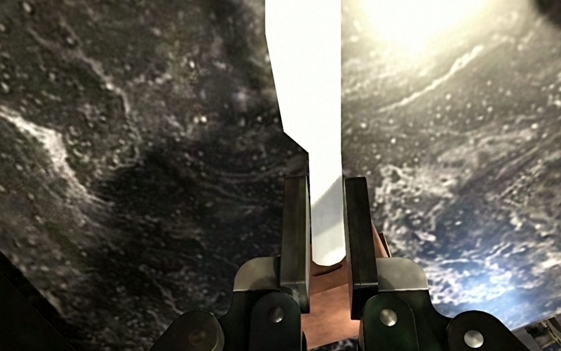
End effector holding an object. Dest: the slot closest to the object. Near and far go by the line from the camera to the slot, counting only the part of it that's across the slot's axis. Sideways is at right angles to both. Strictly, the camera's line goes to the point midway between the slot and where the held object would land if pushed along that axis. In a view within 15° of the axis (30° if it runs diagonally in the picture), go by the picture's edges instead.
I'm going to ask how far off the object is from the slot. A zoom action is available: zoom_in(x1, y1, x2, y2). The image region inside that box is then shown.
zoom_in(250, 180, 390, 320)
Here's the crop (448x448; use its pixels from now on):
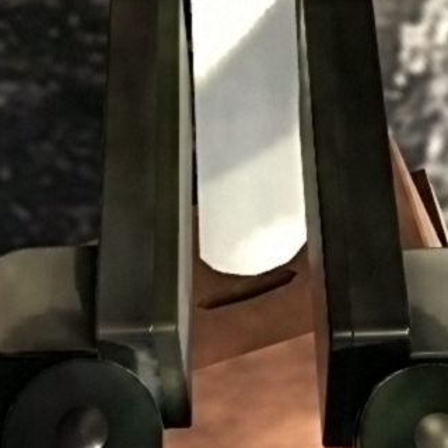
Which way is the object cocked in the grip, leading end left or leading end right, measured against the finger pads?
Right
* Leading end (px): (256, 268)
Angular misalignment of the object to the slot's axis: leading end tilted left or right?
Left
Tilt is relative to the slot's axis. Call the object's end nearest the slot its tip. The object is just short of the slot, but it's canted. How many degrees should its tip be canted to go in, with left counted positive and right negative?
-12°
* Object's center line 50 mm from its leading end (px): (233, 31)
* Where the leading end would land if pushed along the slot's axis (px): (275, 300)
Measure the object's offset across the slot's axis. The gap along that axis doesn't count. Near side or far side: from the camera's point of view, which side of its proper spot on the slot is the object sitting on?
Near side
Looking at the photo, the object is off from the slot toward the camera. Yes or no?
Yes
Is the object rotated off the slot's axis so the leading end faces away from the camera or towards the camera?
Away
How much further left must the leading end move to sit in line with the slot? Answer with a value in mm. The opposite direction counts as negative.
2.5
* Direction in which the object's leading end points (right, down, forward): [0.13, 0.61, 0.78]
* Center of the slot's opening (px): (247, 290)
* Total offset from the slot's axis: 4.3 mm
